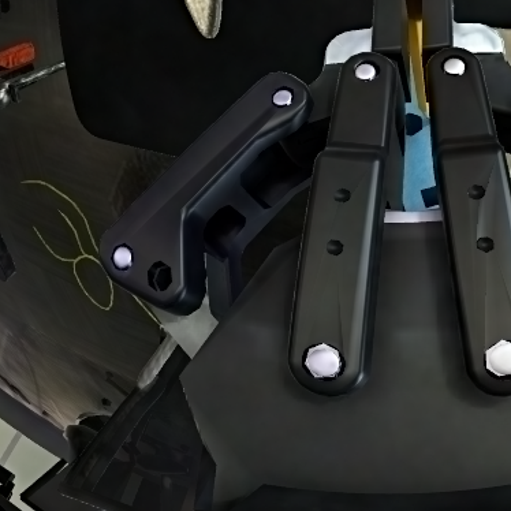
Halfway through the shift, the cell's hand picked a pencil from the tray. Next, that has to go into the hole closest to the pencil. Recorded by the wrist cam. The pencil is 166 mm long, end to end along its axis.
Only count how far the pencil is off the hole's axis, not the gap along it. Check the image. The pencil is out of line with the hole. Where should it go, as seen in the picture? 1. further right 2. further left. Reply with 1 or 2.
2
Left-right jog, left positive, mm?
8.5 mm
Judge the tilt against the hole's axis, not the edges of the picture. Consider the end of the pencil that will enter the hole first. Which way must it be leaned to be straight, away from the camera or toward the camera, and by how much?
Toward the camera, 6°
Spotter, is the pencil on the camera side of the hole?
No
